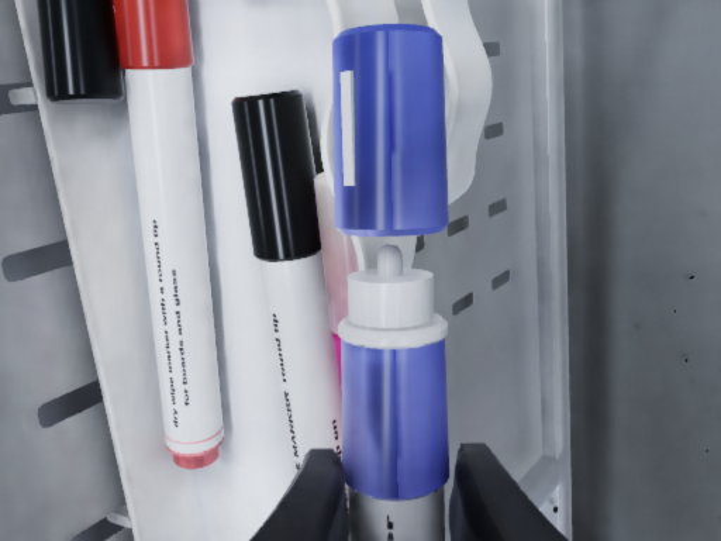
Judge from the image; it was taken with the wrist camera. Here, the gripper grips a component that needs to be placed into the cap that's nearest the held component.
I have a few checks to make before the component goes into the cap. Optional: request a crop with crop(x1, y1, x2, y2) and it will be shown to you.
crop(190, 161, 570, 541)
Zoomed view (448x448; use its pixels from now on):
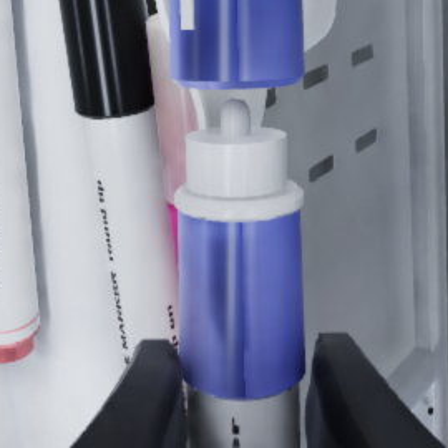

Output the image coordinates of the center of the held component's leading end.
(234, 98)

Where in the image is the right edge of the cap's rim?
(295, 82)

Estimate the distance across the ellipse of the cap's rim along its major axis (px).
113 px

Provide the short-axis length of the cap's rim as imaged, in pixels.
10 px

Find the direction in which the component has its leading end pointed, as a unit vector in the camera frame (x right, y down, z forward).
[-0.03, -0.98, -0.17]

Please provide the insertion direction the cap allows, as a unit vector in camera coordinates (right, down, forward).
[-0.03, -0.99, -0.14]

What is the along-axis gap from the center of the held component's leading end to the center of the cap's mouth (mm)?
2 mm

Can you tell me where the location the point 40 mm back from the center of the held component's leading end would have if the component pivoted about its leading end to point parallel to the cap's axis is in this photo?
(241, 386)

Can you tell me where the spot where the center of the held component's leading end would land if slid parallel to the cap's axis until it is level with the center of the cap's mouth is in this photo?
(234, 83)

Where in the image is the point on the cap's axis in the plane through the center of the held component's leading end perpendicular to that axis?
(238, 98)

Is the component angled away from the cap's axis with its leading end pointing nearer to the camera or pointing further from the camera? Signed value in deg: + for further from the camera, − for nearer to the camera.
-2

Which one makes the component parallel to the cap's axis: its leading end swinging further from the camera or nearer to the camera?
further

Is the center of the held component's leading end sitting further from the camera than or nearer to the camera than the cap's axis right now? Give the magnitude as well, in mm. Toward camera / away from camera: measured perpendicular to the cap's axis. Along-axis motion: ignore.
Can't tell exactly from this view: probably between 2 mm nearer and 9 mm further. I'd look again from closer, or from another side.
